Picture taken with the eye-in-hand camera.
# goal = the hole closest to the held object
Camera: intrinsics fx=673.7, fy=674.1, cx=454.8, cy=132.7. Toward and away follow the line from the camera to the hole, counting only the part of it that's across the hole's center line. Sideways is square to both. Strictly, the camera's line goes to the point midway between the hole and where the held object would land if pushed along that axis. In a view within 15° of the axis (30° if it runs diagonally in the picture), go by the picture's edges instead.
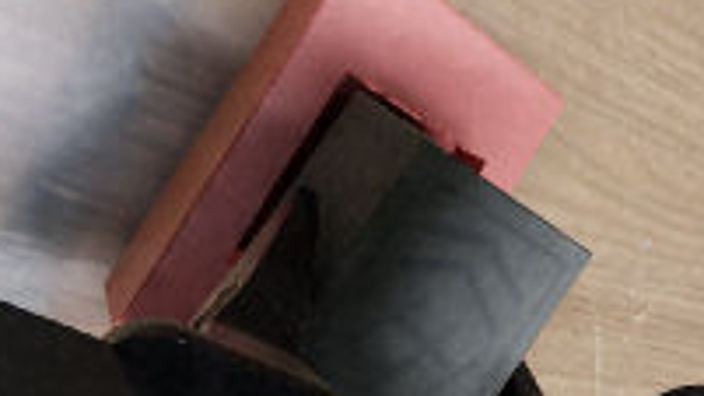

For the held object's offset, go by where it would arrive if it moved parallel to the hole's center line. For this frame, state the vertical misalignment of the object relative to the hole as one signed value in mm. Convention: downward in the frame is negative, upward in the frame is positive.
-2.3 mm
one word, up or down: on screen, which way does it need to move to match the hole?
up
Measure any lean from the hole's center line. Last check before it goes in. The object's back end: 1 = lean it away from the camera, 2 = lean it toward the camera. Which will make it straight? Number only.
1
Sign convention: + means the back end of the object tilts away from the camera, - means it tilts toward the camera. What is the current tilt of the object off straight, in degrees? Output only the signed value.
-7
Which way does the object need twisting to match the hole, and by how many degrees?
Counterclockwise, 2°
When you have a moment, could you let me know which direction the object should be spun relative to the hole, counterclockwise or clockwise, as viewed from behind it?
Counterclockwise
